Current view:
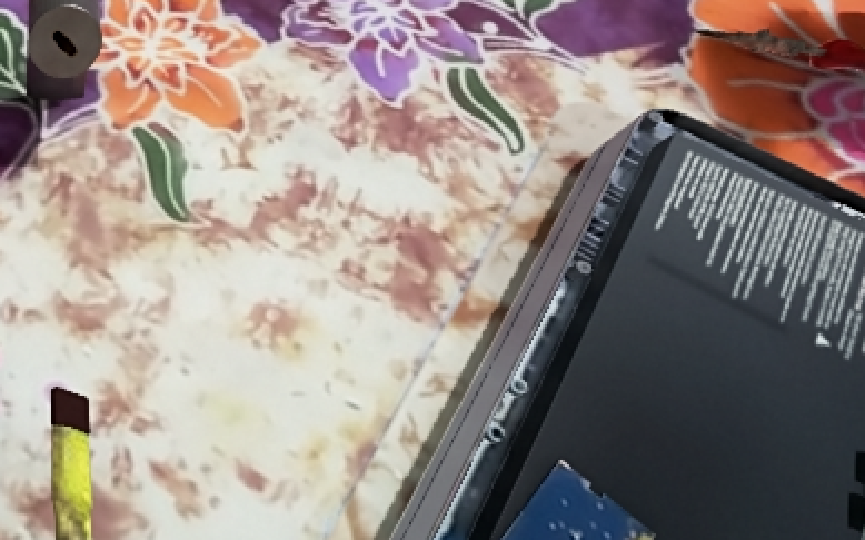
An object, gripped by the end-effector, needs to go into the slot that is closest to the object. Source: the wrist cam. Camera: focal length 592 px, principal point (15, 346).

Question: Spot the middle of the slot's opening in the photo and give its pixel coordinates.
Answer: (64, 44)

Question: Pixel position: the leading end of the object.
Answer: (69, 392)

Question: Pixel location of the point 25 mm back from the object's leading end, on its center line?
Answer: (72, 497)

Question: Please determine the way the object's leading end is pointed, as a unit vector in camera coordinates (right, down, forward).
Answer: [0.03, -0.83, 0.55]

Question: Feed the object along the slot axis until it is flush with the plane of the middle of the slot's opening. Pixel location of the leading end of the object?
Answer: (59, 52)

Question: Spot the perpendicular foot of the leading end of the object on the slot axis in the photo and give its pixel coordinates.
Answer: (78, 385)

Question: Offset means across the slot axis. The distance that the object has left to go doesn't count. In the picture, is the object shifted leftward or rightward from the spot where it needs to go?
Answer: It's shifted leftward.

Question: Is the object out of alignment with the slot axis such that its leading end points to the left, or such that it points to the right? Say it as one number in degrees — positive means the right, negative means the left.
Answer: 0

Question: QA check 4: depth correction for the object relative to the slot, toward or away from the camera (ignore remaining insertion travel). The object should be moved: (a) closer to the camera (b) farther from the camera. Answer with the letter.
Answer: a
